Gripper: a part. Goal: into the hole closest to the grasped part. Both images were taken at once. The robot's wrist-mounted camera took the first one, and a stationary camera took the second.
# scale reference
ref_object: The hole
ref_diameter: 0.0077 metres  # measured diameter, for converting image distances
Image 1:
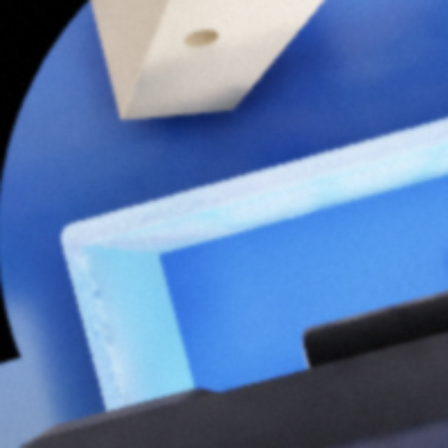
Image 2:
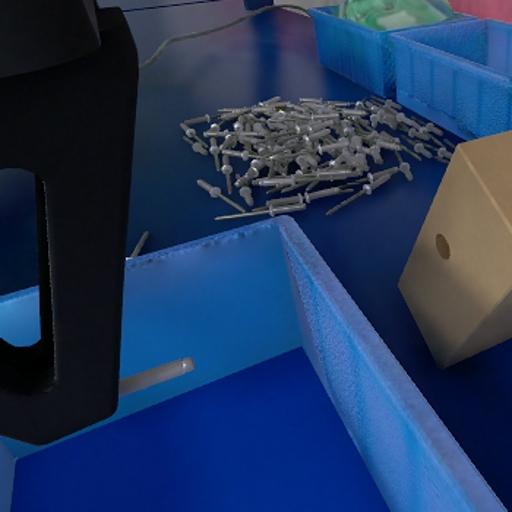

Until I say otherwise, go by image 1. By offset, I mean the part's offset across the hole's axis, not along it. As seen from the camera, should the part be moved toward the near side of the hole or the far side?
near

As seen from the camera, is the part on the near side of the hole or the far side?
far

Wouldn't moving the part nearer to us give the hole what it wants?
Yes

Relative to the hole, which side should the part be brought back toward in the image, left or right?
Left

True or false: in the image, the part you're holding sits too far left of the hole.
False

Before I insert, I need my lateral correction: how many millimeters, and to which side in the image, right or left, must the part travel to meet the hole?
6 mm, left
